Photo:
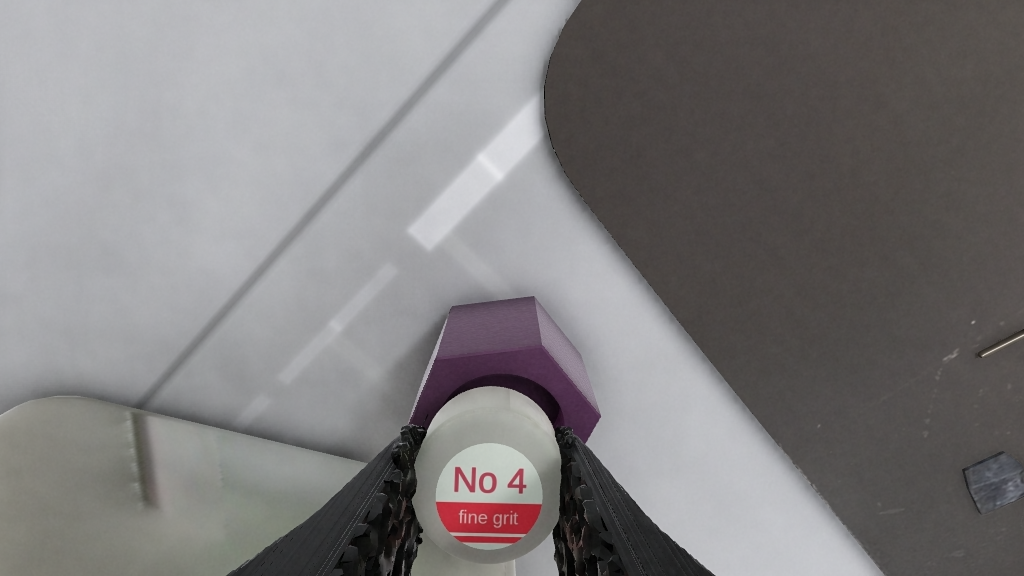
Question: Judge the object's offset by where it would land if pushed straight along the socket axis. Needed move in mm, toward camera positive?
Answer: -2.8 mm
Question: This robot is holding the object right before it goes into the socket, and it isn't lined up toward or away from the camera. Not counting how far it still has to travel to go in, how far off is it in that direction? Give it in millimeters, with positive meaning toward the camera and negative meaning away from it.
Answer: +2.8 mm
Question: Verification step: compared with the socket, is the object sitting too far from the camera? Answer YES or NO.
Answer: NO
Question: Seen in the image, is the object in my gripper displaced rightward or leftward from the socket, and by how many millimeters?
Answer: Leftward, 2.3 mm
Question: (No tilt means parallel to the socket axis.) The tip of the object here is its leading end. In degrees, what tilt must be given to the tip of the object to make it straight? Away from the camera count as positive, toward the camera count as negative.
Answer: -19.4°
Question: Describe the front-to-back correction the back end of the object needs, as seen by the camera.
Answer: Leaning away from the camera
